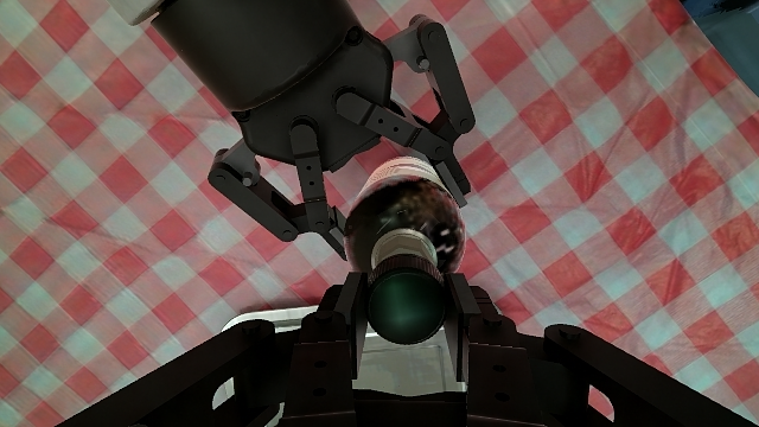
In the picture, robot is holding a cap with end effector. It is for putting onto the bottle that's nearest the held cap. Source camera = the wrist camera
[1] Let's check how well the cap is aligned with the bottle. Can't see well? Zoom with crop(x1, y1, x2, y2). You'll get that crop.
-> crop(320, 230, 470, 380)
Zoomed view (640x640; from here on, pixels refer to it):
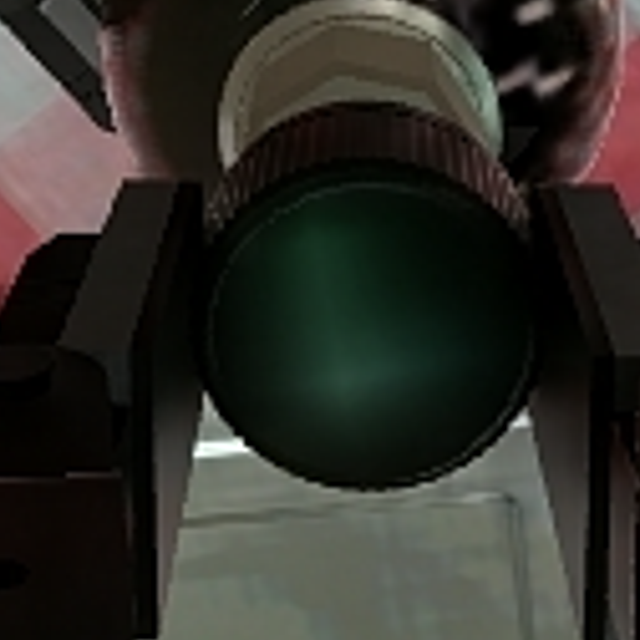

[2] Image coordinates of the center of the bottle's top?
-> (359,185)

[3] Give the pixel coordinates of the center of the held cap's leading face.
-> (366,255)

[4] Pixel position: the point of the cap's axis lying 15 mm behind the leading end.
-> (367,324)

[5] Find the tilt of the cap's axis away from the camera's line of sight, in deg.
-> 22 degrees

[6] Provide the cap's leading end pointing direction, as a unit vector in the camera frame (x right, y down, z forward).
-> [0.05, -0.20, 0.98]

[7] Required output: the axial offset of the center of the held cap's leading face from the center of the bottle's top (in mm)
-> 6.4 mm

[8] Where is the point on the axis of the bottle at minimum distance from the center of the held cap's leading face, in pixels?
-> (359,210)

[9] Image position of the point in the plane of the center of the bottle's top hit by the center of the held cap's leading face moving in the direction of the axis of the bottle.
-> (365,228)

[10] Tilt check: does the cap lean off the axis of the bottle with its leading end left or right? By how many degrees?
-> 0 degrees

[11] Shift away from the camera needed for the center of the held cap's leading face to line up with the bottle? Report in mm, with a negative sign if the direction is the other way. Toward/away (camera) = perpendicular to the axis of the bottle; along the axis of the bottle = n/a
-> -4.3

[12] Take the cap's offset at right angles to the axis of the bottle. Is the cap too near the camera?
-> No
